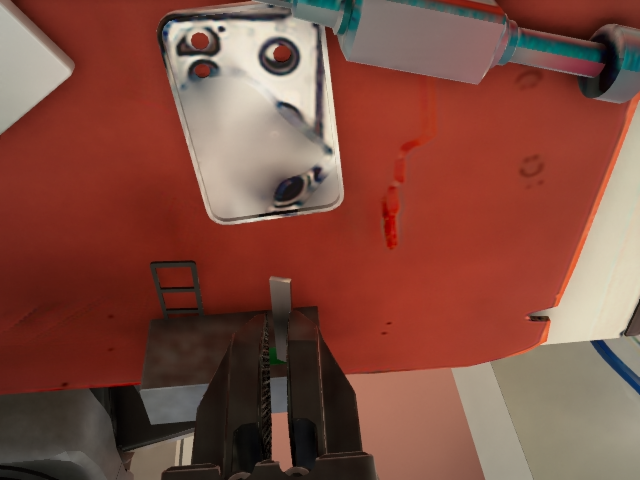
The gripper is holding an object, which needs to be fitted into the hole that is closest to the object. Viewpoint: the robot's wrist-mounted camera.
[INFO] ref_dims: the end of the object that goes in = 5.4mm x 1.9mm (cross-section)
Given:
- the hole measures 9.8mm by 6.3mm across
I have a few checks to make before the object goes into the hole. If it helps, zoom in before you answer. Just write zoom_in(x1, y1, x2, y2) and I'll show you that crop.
zoom_in(190, 250, 340, 400)
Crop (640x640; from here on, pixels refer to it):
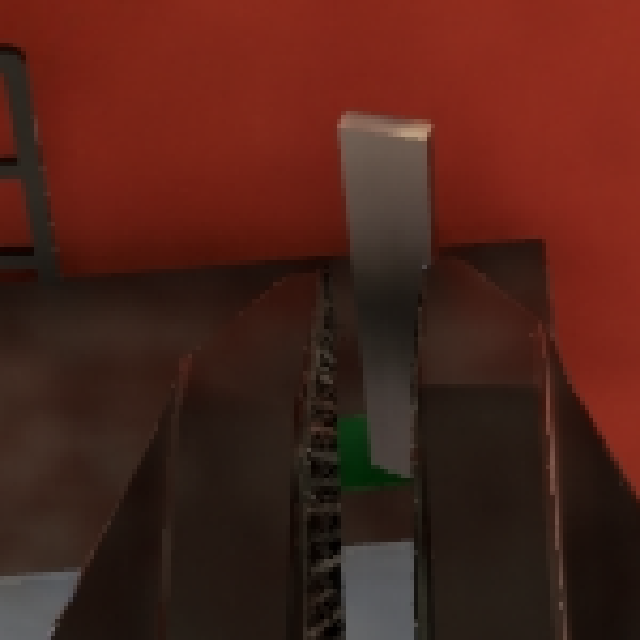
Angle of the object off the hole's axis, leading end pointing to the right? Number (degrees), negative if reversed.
-1
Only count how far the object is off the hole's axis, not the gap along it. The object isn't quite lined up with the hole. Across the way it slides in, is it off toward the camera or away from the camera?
toward
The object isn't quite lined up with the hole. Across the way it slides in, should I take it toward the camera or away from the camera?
away
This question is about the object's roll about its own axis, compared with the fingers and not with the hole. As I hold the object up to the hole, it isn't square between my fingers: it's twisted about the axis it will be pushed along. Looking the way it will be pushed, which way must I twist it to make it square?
Counterclockwise
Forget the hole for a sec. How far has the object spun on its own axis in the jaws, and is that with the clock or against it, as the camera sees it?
15 degrees with the clock
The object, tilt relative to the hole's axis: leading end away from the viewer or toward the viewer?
toward
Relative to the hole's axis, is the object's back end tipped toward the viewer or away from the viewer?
away
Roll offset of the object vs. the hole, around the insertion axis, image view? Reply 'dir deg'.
cw 16
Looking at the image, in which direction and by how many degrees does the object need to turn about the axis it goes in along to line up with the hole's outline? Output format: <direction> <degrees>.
counterclockwise 16
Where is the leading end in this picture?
(414, 477)
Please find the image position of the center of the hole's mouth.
(357, 452)
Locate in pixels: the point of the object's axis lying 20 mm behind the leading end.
(400, 257)
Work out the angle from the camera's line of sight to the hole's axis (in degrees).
39 deg
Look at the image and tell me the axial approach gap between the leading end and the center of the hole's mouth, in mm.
2.5 mm
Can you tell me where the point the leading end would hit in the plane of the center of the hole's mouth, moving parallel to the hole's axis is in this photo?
(416, 499)
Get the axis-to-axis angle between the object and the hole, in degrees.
9 deg
